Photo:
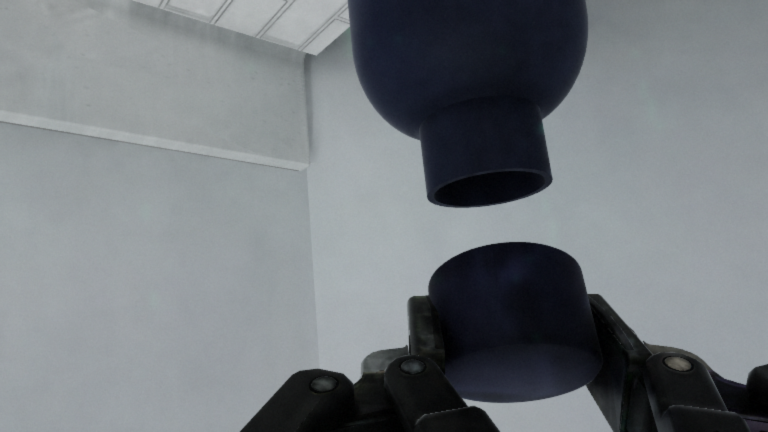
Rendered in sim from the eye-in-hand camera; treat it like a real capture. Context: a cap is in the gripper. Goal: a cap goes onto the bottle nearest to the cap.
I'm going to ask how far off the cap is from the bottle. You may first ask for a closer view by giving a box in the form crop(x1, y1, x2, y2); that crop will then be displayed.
crop(430, 110, 740, 420)
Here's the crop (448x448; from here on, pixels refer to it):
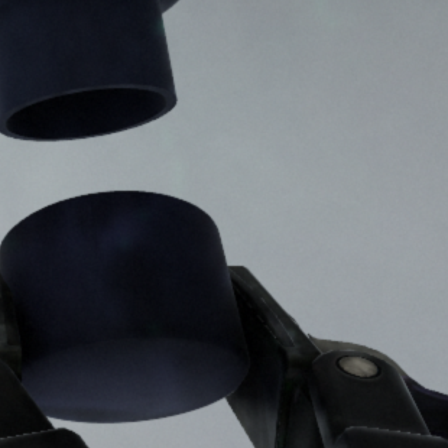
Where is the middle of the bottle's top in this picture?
(85, 115)
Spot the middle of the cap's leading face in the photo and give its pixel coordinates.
(106, 248)
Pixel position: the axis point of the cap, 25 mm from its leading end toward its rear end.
(124, 371)
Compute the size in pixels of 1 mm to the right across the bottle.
5.0
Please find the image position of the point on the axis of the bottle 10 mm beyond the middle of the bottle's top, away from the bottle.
(92, 163)
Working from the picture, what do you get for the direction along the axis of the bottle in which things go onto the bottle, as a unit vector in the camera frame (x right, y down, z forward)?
[-0.10, -0.96, 0.25]
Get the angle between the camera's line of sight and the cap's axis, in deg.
60.8°
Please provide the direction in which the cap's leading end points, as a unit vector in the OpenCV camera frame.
[-0.01, -0.80, 0.59]
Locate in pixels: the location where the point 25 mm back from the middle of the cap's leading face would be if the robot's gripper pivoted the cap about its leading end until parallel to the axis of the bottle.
(125, 381)
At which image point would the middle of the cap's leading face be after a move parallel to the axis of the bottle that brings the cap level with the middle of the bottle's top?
(86, 115)
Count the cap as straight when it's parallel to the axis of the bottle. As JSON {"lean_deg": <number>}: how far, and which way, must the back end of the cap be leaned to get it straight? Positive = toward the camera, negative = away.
{"lean_deg": -22.1}
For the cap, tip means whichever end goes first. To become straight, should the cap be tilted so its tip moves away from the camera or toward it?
It should be tilted so its tip moves toward the camera.
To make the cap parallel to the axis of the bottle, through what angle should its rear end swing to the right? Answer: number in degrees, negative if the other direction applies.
0.2
